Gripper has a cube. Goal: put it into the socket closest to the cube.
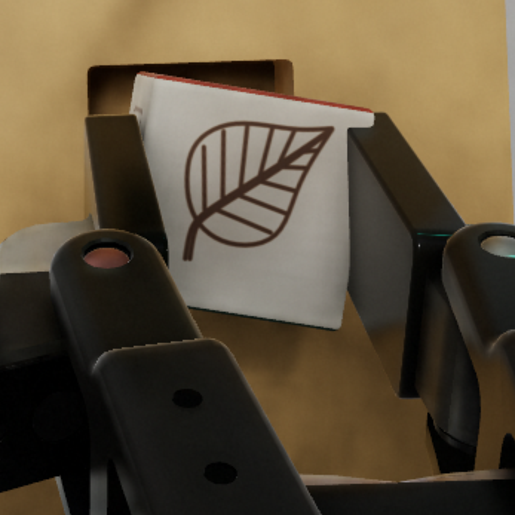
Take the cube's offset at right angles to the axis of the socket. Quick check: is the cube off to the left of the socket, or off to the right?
It's off to the right.
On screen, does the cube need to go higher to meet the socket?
Yes
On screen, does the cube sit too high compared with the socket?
No
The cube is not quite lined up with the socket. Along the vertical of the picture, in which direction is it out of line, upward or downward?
Downward
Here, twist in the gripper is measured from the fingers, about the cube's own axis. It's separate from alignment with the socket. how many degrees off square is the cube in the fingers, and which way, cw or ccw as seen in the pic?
10° cw
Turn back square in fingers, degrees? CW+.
-10°
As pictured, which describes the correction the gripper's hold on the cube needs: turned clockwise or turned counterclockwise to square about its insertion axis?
It needs to be turned counterclockwise.
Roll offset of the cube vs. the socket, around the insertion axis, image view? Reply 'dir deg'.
cw 11
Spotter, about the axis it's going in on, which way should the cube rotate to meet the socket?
Counterclockwise
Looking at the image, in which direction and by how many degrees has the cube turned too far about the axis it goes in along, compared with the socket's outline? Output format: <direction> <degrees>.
clockwise 11
